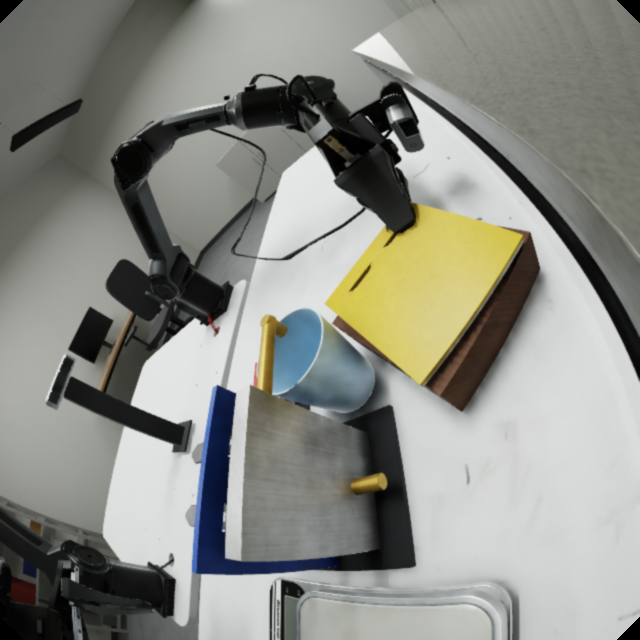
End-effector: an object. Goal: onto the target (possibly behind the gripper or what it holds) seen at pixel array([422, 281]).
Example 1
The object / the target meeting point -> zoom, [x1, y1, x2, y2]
[210, 90, 570, 450]
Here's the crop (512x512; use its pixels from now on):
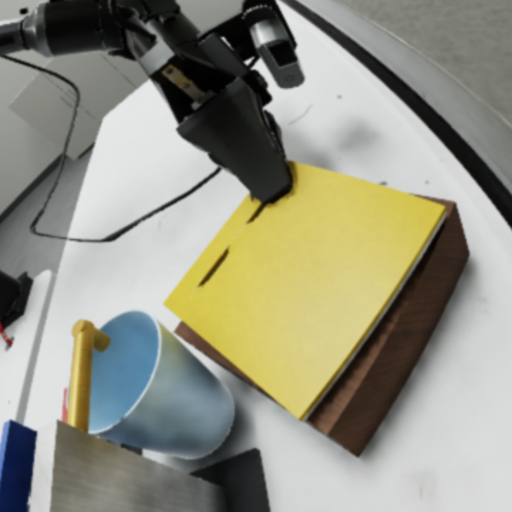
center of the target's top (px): [302, 272]
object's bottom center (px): [293, 265]
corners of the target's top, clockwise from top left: [279, 176], [456, 201], [327, 435], [171, 331]
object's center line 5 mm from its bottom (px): [289, 260]
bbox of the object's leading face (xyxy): [168, 163, 447, 423]
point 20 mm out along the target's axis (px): [284, 251]
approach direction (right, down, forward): [0.67, 0.47, 0.58]
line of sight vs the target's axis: 45.4°
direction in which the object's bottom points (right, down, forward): [0.64, 0.43, 0.64]
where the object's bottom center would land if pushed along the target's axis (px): [301, 274]
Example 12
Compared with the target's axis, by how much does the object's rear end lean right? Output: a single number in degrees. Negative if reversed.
0.8
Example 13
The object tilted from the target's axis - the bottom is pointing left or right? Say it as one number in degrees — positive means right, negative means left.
-0.8
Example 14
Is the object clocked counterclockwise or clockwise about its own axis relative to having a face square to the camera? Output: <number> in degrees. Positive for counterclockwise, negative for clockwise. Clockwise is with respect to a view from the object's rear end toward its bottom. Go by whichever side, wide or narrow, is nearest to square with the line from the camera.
19.7
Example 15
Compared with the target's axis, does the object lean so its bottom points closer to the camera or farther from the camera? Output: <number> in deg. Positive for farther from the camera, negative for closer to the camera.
4.5
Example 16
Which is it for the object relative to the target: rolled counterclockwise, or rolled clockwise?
clockwise
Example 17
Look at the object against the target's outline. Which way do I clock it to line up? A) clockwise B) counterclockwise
B
